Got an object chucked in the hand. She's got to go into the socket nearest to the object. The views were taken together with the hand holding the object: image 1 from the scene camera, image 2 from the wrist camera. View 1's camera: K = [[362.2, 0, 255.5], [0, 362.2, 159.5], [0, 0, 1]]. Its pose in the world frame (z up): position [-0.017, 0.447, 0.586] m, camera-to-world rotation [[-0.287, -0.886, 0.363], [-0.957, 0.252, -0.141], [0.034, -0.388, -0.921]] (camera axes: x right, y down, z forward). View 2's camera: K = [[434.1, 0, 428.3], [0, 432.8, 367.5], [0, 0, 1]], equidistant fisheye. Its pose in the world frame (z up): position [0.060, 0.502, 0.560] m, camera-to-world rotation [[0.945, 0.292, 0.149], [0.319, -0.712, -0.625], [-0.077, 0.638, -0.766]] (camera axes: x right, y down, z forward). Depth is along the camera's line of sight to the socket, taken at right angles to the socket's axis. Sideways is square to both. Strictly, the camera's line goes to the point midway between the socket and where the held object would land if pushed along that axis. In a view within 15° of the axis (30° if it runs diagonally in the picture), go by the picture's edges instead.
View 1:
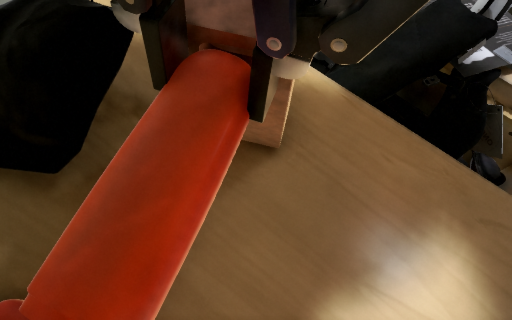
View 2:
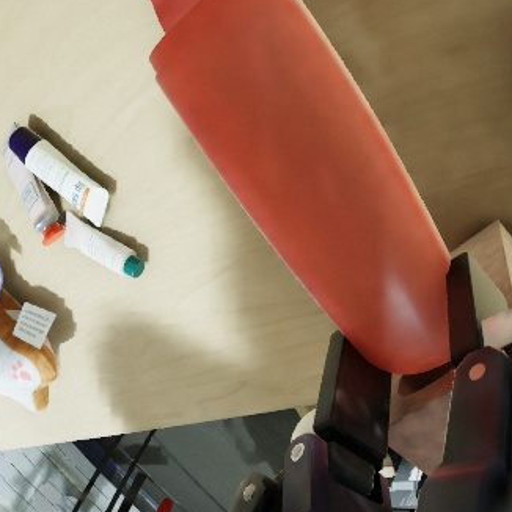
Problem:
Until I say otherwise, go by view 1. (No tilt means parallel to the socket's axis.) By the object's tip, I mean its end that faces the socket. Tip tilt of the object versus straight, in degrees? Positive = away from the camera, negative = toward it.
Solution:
-6°

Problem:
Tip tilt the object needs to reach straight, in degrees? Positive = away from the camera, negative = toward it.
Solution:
+6°

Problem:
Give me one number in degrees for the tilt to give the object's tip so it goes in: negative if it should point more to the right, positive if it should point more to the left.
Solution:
+10°

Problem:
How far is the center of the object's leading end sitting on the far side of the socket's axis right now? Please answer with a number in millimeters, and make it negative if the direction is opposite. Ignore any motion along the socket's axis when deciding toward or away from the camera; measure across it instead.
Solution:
-3

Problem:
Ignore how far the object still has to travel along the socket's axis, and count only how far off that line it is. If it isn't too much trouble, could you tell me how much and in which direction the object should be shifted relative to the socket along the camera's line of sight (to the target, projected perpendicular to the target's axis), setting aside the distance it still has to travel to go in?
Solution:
3 mm away from the camera

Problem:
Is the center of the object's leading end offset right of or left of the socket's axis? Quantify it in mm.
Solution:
left, 2 mm

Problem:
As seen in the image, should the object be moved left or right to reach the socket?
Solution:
Right
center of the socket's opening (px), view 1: (237, 60)
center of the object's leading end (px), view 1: (232, 59)
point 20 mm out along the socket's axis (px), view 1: (224, 97)
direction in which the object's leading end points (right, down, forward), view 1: [0.42, -0.85, 0.30]
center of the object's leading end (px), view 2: (437, 360)
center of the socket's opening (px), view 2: (439, 360)
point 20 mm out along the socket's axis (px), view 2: (395, 317)
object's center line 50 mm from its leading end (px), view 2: (343, 217)
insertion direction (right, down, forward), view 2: [0.65, 0.61, 0.45]
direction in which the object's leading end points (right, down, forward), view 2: [0.49, 0.73, 0.47]
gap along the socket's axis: 2 mm
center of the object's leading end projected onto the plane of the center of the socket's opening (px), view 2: (442, 365)
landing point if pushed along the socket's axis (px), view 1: (233, 54)

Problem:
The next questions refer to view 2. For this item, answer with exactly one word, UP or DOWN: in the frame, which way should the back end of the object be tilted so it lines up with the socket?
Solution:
DOWN

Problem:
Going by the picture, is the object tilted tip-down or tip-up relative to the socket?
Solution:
tip-down
